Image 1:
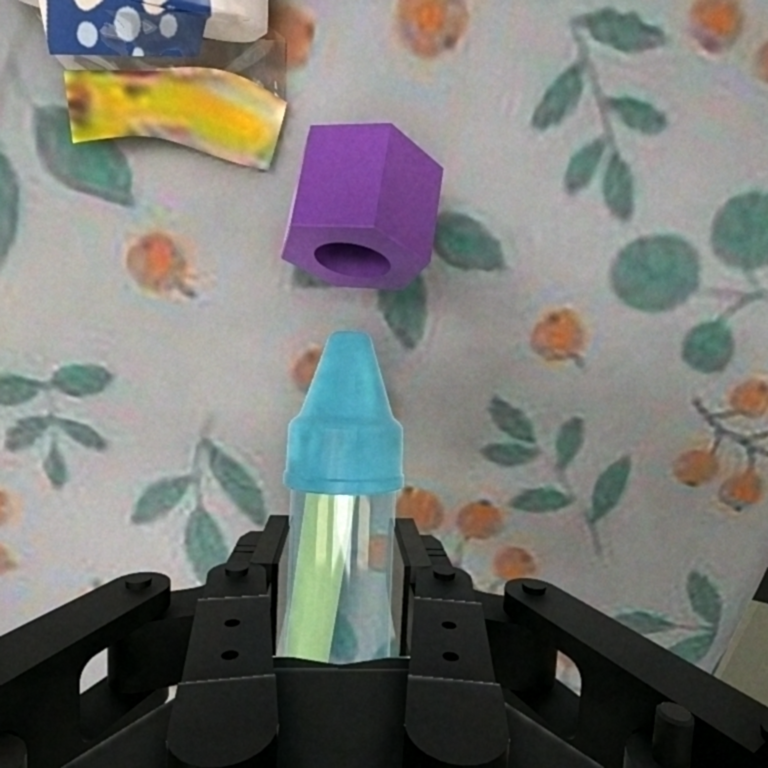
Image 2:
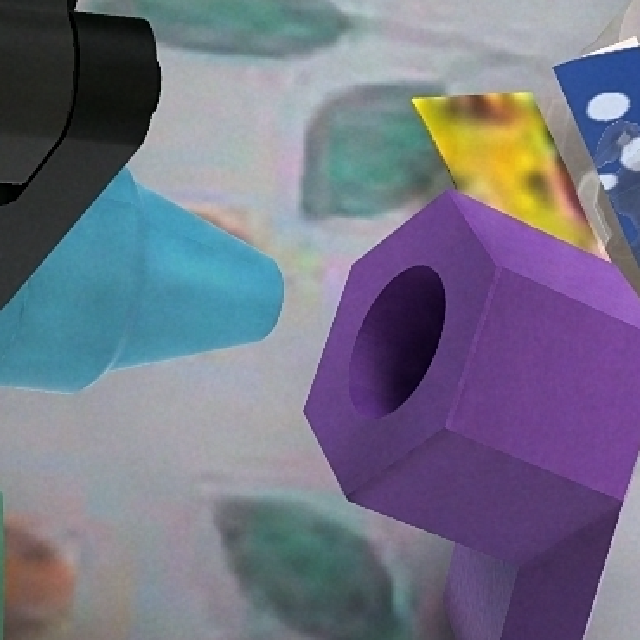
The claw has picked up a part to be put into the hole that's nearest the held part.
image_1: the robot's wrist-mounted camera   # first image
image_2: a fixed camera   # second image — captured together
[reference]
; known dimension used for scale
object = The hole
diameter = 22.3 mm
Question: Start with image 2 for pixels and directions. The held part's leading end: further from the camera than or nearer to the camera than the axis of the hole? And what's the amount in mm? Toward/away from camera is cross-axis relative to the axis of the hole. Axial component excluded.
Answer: 2.3 mm nearer
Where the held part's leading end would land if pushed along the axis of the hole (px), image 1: [362, 262]
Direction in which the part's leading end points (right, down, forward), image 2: [0.87, 0.13, 0.48]
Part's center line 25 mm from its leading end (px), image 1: [346, 422]
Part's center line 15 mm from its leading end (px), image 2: [162, 283]
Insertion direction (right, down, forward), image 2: [0.79, 0.34, 0.51]
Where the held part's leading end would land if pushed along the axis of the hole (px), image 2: [399, 355]
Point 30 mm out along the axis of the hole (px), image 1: [335, 360]
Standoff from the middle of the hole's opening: 21.5 mm
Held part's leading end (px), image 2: [267, 300]
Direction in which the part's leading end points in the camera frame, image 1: [0.04, -1.00, 0.03]

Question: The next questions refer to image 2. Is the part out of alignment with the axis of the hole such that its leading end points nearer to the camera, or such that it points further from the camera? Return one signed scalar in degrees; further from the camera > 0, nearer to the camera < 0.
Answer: -1

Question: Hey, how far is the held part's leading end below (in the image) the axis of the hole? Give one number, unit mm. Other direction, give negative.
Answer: 1.6

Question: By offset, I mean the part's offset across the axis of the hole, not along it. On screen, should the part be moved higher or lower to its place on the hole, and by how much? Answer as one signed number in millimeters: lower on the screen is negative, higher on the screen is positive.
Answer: +1.6 mm

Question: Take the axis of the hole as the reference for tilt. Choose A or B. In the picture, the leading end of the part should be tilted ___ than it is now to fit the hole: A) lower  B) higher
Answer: A

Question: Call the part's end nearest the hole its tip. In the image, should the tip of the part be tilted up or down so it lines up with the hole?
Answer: down
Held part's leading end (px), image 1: [350, 333]
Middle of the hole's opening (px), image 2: [396, 341]
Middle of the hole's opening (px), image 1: [352, 261]
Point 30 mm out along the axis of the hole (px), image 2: [211, 263]

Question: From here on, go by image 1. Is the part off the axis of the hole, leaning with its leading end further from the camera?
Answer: No

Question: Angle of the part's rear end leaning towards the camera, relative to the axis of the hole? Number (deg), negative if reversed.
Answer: -10

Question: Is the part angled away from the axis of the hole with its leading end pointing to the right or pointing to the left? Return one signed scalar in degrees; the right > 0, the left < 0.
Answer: -7

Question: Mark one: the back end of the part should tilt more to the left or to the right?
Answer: left
